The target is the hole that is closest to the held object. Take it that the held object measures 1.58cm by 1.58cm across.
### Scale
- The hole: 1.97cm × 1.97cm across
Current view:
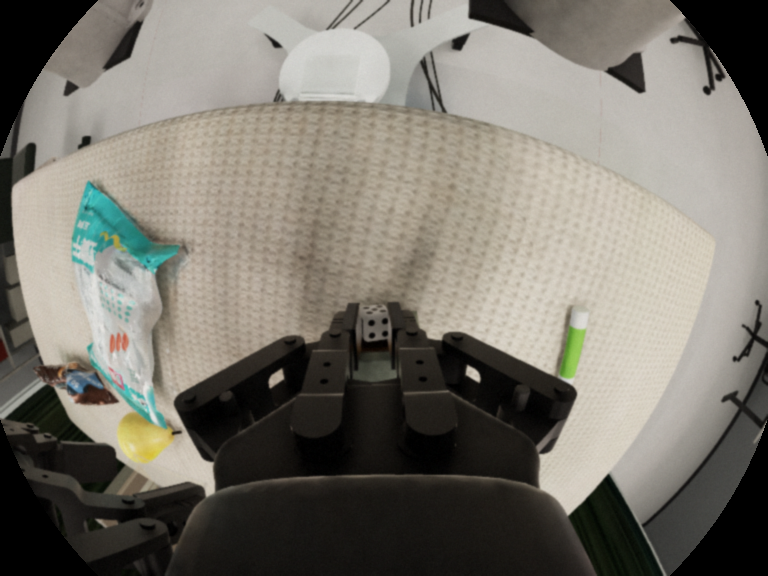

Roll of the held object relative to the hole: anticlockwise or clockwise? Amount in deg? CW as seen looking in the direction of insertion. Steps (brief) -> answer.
Across its leading end, its midline runs from (361, 337) to (388, 333)
Matched to the hole, that would run from (361, 335) to (388, 335)
So it's rolled about 18° anticlockwise
=> Anticlockwise, 18 degrees

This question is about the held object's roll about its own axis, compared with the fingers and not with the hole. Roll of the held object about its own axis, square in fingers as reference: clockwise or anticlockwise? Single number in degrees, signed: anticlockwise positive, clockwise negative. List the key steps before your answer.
Across its leading end, its midline runs from (361, 337) to (388, 333)
Square in the fingers, that would run from (361, 335) to (388, 334)
So it's rolled about 14° anticlockwise
=> 14

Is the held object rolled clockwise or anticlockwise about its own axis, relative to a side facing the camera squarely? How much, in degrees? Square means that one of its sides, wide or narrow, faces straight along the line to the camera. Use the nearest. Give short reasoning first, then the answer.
Across its leading end, its midline runs from (361, 337) to (388, 333)
Square to the camera, that would run from (361, 335) to (388, 334)
So it's rolled about 14° anticlockwise
=> Anticlockwise, 14 degrees

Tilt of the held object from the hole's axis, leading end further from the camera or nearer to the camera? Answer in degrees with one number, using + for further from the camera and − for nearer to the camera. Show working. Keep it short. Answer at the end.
If it were straight, the held object would be seen about 63° from end-on
It's seen about 63° from end-on
Its back end leans 63 - 63 = 0°
=> 0
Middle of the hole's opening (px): (375, 342)
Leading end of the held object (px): (375, 335)
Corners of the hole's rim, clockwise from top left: (360, 334), (392, 333), (391, 349), (355, 351)
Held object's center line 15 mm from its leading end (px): (374, 310)
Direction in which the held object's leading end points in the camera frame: [0.01, 0.95, 0.30]
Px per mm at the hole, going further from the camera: 0.8
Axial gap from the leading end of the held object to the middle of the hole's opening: 4.1 mm
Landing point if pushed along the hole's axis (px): (375, 341)
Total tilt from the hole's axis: 4 degrees
